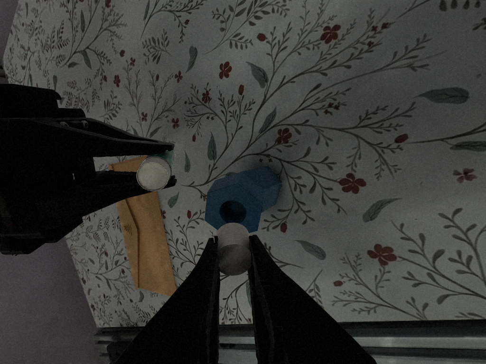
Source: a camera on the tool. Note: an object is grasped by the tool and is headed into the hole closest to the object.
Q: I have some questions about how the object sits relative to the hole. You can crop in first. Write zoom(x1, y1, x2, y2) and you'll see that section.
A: zoom(180, 140, 300, 260)
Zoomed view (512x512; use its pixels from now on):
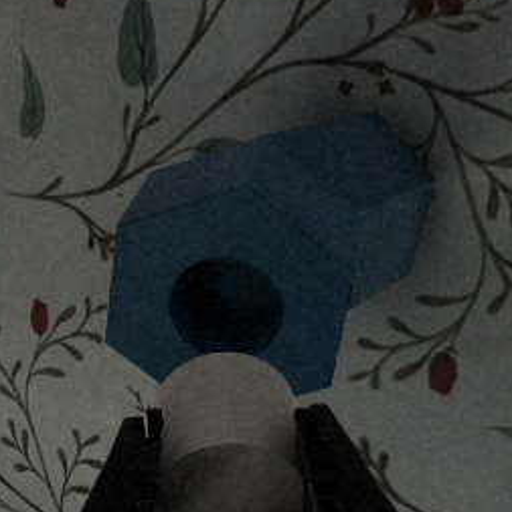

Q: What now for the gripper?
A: Swing the object's back end 10° to the left and 4° further from the camera, pivoting on its leading end. Shift the object 4 mm to the left and 7 mm further from the camera. Then guide it straight in.

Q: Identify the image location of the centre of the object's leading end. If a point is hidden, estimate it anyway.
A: x=224, y=413

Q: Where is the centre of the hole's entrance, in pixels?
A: x=225, y=309

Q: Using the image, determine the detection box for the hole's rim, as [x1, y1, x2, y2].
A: [168, 257, 282, 358]

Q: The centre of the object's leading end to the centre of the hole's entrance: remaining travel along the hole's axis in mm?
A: 38 mm

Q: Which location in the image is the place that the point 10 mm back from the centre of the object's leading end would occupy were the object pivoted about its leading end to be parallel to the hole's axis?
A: x=212, y=459

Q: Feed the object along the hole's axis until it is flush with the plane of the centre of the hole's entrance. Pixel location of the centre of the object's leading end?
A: x=258, y=284

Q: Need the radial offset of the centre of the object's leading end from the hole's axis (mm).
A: 8
